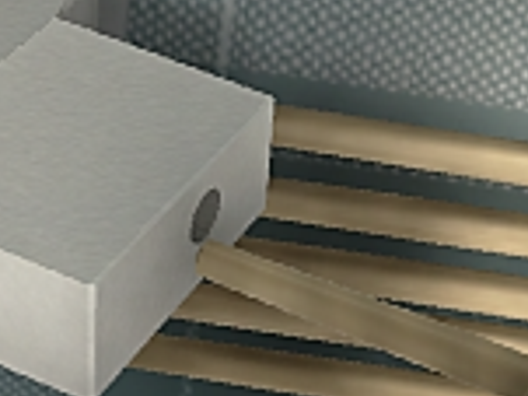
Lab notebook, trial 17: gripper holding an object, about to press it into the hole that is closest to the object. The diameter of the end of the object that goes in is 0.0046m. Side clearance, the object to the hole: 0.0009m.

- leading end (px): (199, 255)
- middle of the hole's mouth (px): (205, 215)
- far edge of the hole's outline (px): (215, 220)
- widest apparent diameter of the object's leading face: 39 px
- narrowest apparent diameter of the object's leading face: 11 px
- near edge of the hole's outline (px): (195, 211)
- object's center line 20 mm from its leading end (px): (374, 322)
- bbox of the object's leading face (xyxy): [190, 236, 208, 273]
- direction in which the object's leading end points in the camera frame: [-0.93, -0.33, 0.17]
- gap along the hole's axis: 2.1 mm
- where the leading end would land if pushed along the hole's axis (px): (182, 248)

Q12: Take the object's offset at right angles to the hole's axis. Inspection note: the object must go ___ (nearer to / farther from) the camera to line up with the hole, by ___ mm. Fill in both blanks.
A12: Farther from, 2.8 mm

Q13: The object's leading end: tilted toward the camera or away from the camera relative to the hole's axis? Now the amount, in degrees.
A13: 4.4° toward

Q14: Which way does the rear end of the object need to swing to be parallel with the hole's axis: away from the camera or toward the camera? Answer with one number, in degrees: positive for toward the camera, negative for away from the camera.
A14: 4.4
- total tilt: 4.4°
